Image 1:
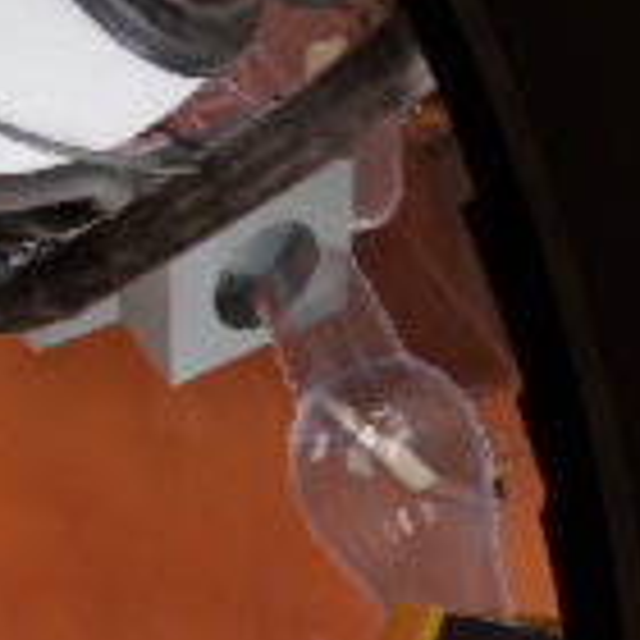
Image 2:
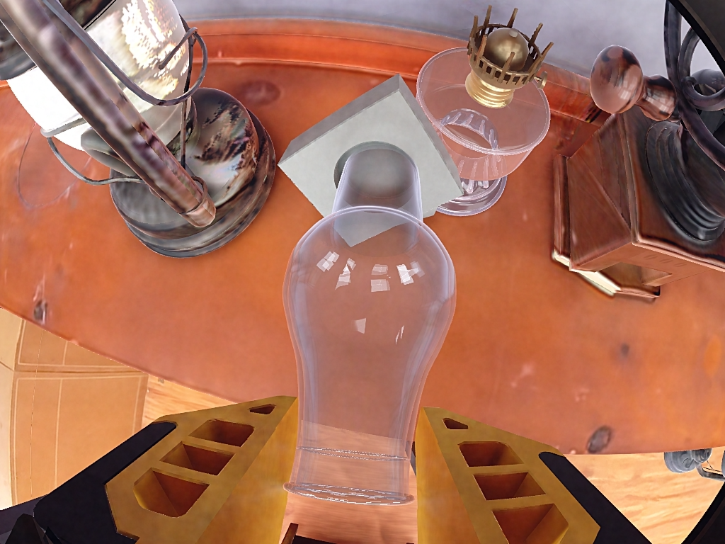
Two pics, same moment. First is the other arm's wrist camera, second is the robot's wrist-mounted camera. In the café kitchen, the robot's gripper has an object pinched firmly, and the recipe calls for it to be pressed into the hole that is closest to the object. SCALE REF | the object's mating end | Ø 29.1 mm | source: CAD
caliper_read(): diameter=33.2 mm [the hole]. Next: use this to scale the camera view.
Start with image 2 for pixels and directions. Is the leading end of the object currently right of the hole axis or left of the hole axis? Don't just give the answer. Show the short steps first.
Leading end at (381, 174), hole at (375, 179)
Gap along the axis ≈ 7.4 mm
Pushed straight in, it lands at (381, 164)
Its miss has a component of 4.8 px right
Scale that way ≈ 2.57 px/mm
Offset = 4.8 / 2.57 = 1.9 mm
=> Right
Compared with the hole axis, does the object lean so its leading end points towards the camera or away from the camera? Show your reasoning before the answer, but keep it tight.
If it were straight, the object would be seen about 29° from end-on
It's seen about 43° from end-on
Its back end leans 43 - 29 = 14° away from the camera, so its leading end points towards the camera
=> Towards
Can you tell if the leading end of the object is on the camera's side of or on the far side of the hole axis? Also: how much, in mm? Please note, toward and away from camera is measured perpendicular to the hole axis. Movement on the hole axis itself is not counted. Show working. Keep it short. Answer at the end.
Image 2: leading end at (381, 174), hole at (375, 179)
Image 1: leading end at (302, 277), hole at (266, 276)
Let g be the gap along the axis, d the offset away from image 2's camera, and s the offset to the right in image 2
s ≈ 1.9 mm
In image 2 it looks -2.2 mm out along the axis: 0.5 g + 0.86 d - 0.01 s = -2.2
In image 1 it looks 5.7 mm out along the axis: 0.84 g + 0.21 d + 0.49 s = 5.7
Solving: g = 7.4 mm, d = -6.8 mm
=> 6.8 mm to the camera's side
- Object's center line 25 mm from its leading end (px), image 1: (348, 372)
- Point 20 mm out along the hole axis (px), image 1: (314, 336)
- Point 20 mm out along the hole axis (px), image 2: (372, 207)
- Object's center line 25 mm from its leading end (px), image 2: (376, 226)
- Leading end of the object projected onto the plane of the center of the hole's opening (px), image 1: (285, 255)
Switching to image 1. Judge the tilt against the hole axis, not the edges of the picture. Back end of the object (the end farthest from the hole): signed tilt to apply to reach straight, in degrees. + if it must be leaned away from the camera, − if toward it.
-6°
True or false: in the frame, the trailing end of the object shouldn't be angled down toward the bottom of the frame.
True
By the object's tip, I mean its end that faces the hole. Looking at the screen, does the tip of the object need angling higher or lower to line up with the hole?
Lower
